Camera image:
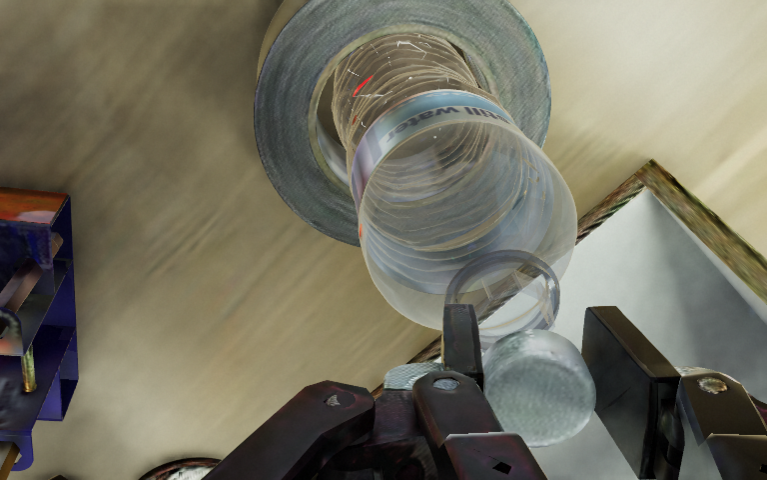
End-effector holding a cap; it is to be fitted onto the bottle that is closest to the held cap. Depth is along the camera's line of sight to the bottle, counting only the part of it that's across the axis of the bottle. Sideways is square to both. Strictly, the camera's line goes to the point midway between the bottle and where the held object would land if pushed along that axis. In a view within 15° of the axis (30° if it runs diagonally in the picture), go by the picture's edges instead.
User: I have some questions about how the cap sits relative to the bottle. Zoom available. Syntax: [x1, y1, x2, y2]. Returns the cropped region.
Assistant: [440, 270, 630, 460]
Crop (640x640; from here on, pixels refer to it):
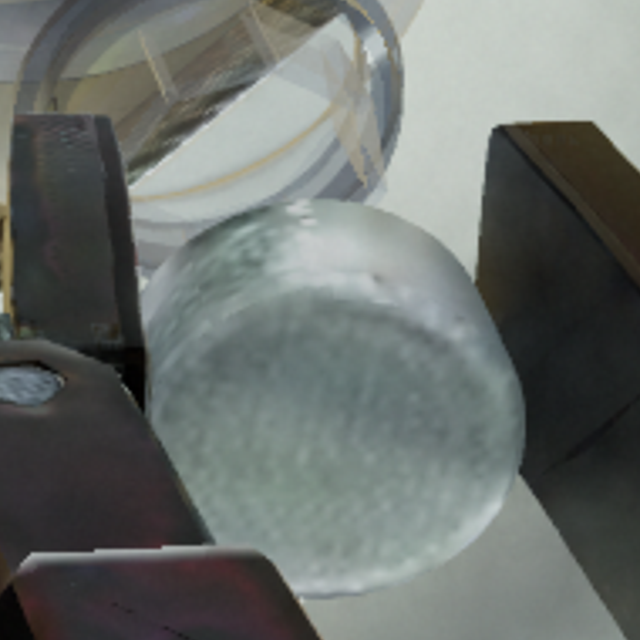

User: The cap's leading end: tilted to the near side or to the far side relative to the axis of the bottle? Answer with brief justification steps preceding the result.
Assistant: If it were straight, the cap would be seen about 44° from end-on
It's seen about 38° from end-on
Its back end leans 44 - 38 = 6° to the near side, so its leading end points to the far side
Answer: Far side

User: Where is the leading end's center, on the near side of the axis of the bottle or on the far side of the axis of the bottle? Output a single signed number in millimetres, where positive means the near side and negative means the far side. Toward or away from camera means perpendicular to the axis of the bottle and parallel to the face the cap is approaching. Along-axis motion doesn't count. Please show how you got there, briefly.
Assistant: Leading end at (303, 358), bottle at (242, 184)
Gap along the axis ≈ 8.3 mm
Pushed straight on, it lands at (269, 282)
Its miss has a component of 100.9 px to the far side
Scale that way ≈ 10.75 px/mm
Offset = 100.9 / 10.75 = 9.4 mm
Answer: -9.4

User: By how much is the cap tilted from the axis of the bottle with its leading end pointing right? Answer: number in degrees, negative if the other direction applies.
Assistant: +4
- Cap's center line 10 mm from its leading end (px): (332, 451)
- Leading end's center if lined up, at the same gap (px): (276, 258)
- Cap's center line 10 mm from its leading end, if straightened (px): (348, 458)
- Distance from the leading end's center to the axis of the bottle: 9.4 mm
